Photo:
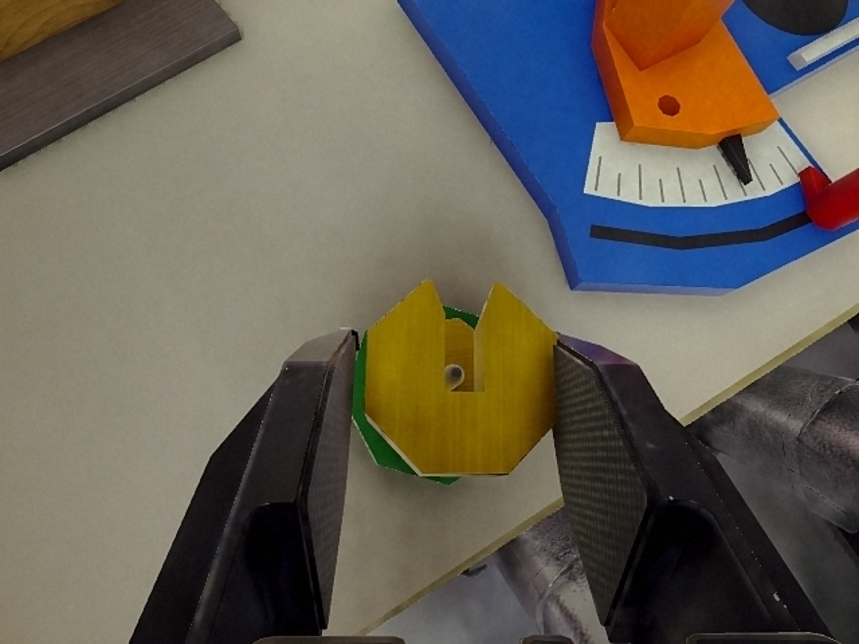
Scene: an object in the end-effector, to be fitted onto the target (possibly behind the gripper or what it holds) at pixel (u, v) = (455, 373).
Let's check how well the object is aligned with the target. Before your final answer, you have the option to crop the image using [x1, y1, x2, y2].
[280, 250, 580, 550]
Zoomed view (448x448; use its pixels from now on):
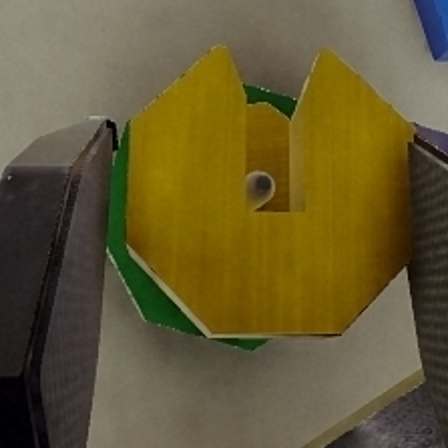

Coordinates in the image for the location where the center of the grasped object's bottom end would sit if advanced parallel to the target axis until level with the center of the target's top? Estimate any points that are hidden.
[240, 219]

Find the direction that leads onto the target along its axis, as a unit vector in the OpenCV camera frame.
[-0.13, 0.24, 0.96]

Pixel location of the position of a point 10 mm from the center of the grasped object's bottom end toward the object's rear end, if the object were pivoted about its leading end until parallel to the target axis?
[278, 192]

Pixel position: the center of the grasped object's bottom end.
[264, 203]

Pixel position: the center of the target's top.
[262, 184]

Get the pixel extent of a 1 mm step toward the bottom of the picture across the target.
6.0

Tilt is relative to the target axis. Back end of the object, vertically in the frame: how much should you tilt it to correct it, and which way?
4°, down

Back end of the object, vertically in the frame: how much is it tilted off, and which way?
4°, up

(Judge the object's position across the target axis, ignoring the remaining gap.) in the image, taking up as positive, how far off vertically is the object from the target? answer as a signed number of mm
-6 mm

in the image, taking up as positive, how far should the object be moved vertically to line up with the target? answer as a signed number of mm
+6 mm

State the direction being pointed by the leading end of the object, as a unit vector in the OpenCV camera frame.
[-0.06, 0.31, 0.95]

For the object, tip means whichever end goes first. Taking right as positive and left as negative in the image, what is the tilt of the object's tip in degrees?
4°

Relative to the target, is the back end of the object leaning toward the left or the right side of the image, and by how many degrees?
Toward the left side, 4 degrees

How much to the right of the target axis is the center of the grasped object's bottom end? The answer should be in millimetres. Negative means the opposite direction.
-4

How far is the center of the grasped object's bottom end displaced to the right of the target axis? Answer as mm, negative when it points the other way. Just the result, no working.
-4
